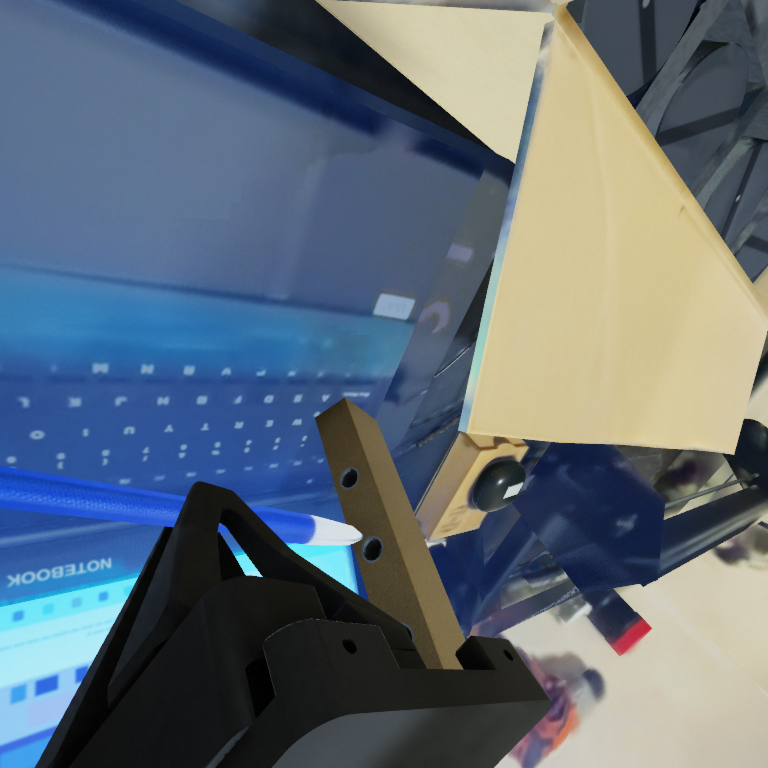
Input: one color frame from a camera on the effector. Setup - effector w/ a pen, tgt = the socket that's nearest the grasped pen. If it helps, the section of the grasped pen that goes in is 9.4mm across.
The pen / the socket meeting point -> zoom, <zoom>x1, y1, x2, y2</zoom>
<zoom>280, 480, 400, 600</zoom>
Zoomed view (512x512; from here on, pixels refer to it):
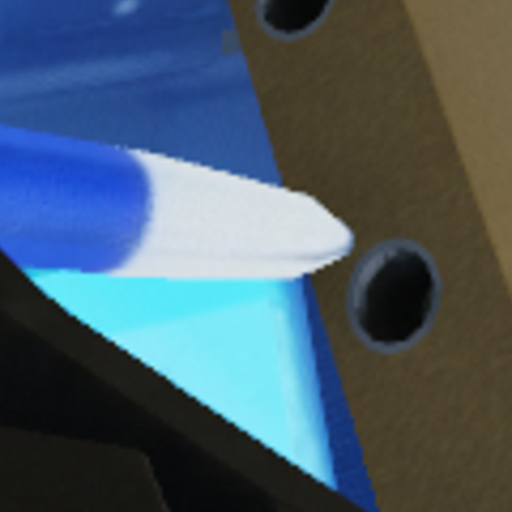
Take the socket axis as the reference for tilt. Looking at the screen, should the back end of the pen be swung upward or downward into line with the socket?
upward
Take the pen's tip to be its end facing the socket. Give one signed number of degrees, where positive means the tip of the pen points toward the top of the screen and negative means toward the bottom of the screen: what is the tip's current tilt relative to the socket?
7
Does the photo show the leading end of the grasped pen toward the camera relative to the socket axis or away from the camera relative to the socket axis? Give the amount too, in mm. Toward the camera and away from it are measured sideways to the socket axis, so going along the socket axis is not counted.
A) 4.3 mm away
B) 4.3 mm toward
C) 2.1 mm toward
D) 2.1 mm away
C
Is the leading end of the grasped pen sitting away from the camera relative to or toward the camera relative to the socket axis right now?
toward
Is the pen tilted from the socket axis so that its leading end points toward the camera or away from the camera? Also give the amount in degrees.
4° toward
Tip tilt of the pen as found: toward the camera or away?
As found, the tip is tilted 4° toward the camera.
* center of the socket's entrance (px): [393, 295]
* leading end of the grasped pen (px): [342, 242]
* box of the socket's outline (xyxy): [354, 247, 433, 343]
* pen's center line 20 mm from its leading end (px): [217, 224]
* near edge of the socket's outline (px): [431, 308]
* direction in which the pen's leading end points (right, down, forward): [0.59, 0.33, 0.74]
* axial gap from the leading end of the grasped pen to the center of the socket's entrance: 16.0 mm
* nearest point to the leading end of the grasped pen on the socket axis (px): [316, 269]
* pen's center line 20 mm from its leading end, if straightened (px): [236, 203]
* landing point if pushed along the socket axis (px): [418, 269]
